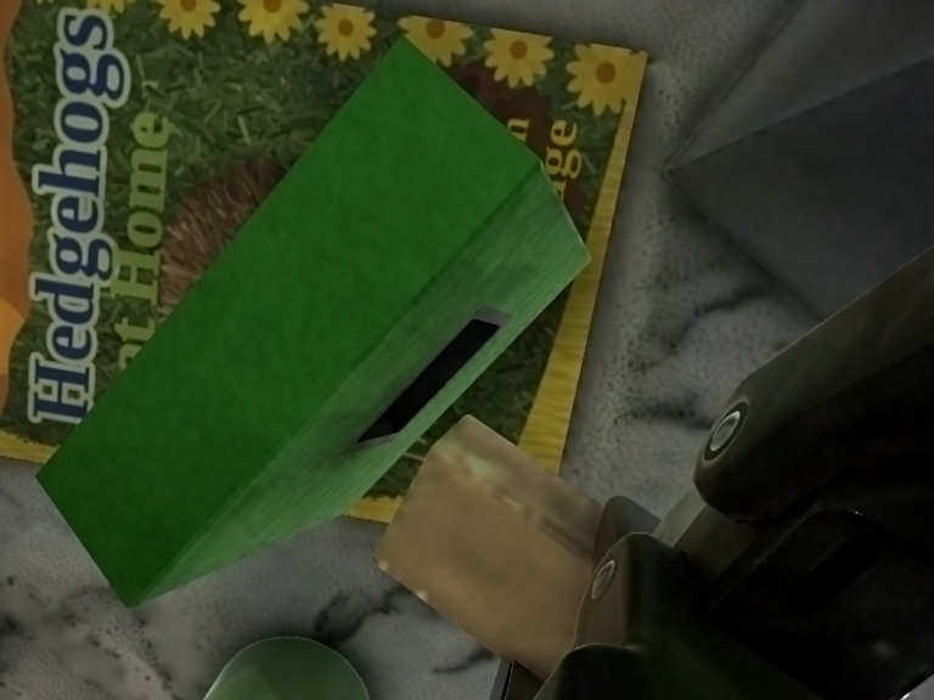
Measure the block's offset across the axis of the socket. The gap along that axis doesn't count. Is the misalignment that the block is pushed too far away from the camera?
No
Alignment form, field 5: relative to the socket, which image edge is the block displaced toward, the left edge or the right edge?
Left edge
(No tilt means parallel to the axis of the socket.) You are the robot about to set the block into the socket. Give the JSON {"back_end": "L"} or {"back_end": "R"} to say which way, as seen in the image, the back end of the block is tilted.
{"back_end": "R"}
